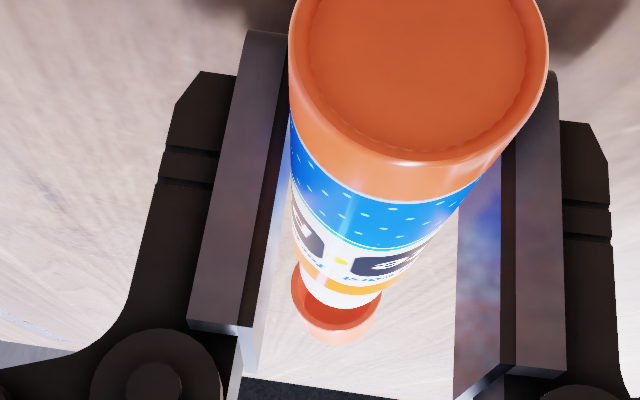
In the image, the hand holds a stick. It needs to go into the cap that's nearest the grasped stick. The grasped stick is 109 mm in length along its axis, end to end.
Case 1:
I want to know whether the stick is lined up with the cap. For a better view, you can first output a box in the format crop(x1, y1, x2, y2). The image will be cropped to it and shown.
crop(210, 120, 490, 400)
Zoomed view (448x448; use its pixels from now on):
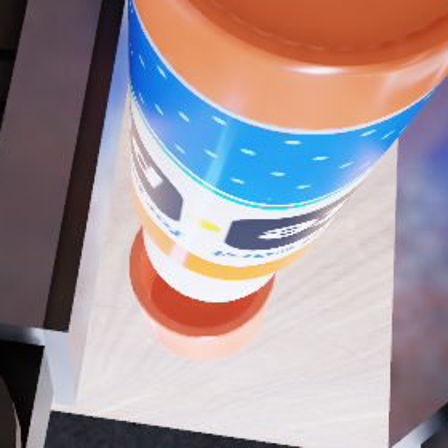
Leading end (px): (215, 229)
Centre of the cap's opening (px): (202, 264)
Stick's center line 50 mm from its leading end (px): (246, 139)
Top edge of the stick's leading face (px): (215, 158)
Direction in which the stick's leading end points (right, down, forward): [-0.03, 0.26, 0.96]

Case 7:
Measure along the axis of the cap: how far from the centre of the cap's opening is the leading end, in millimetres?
Can't tell exactly from nearly end-on: roughly 19 to 41 mm. A side view would settle it.
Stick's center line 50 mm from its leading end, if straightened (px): (215, 128)
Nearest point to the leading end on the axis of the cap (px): (199, 220)
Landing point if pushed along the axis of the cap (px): (215, 272)

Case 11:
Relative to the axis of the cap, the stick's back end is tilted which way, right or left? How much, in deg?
Right, 4°

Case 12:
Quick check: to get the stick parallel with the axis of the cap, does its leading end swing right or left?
Right

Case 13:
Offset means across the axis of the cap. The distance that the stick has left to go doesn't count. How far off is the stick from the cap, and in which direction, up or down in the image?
1 mm down

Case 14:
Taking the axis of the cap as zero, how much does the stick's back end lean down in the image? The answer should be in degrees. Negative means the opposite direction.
+1
